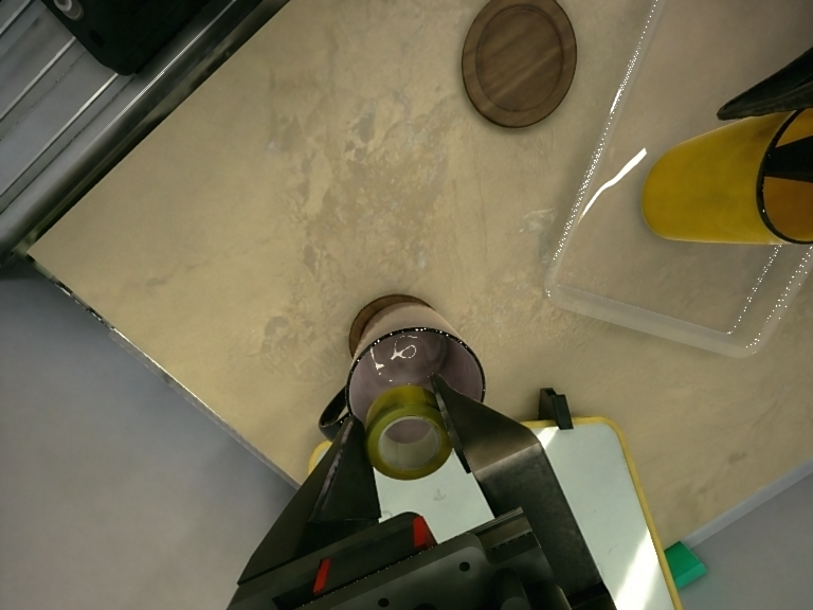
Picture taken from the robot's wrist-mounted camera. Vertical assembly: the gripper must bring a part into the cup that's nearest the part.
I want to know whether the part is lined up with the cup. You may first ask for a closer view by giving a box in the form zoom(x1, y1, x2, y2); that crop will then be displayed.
zoom(280, 290, 590, 600)
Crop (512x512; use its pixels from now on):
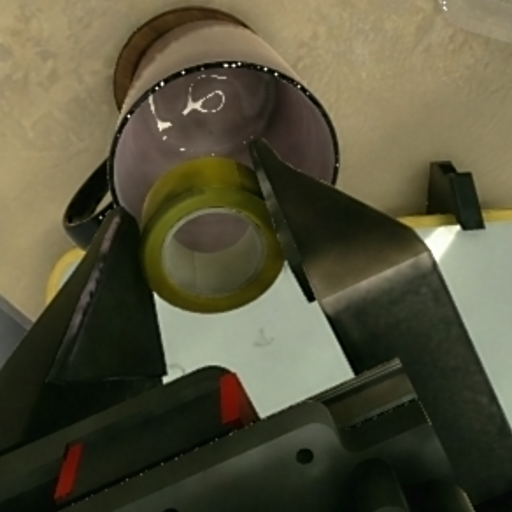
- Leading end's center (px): (209, 217)
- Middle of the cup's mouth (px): (225, 170)
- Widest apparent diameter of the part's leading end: 134 px
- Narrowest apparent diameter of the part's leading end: 115 px
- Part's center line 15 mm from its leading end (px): (213, 247)
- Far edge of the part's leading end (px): (219, 272)
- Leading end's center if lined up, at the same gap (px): (231, 198)
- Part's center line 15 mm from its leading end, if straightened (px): (213, 247)
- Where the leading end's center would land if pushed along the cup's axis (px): (205, 187)

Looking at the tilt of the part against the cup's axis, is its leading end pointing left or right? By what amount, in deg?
Right, 0.2°

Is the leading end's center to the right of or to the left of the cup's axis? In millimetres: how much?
Left, 8.7 mm

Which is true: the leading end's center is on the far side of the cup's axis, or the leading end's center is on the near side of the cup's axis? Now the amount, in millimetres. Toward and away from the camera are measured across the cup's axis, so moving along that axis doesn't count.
Far side, 5.6 mm
